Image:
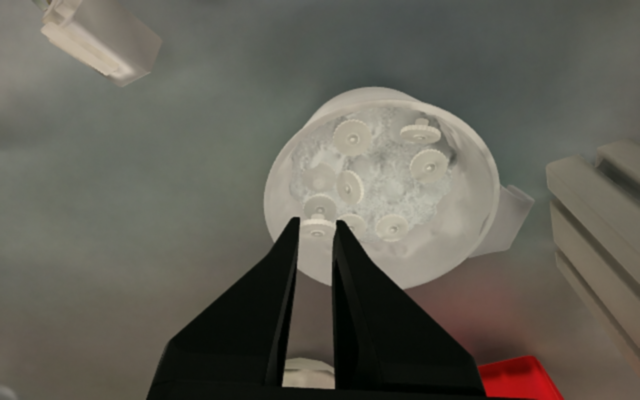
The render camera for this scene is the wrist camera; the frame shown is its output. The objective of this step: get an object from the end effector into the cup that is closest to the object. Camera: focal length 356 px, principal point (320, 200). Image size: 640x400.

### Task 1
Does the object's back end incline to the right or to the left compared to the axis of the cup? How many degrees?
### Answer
Left, 3 degrees
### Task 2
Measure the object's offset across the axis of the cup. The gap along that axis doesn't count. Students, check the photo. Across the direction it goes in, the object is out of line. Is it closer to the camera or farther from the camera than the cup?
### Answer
Closer
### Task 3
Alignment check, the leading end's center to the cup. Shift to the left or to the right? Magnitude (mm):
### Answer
Right, 24 mm
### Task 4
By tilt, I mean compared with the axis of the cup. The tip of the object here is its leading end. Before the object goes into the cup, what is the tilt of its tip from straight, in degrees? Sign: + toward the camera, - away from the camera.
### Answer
+26°
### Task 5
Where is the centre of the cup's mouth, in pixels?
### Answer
(378, 214)
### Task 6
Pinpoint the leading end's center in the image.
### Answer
(317, 216)
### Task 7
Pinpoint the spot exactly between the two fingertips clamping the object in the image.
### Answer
(316, 230)
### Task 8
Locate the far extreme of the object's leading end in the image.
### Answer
(318, 219)
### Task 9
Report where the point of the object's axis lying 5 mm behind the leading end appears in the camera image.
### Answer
(317, 228)
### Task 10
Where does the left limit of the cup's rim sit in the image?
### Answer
(271, 220)
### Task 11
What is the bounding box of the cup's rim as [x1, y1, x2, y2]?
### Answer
[269, 108, 492, 289]
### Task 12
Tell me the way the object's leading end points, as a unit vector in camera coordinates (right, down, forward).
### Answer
[0.04, -0.86, 0.50]
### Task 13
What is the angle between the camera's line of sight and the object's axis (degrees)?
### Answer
63 degrees
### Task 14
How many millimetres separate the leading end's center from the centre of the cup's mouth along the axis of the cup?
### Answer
4 mm
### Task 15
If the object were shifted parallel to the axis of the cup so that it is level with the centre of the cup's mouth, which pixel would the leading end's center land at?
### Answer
(318, 210)
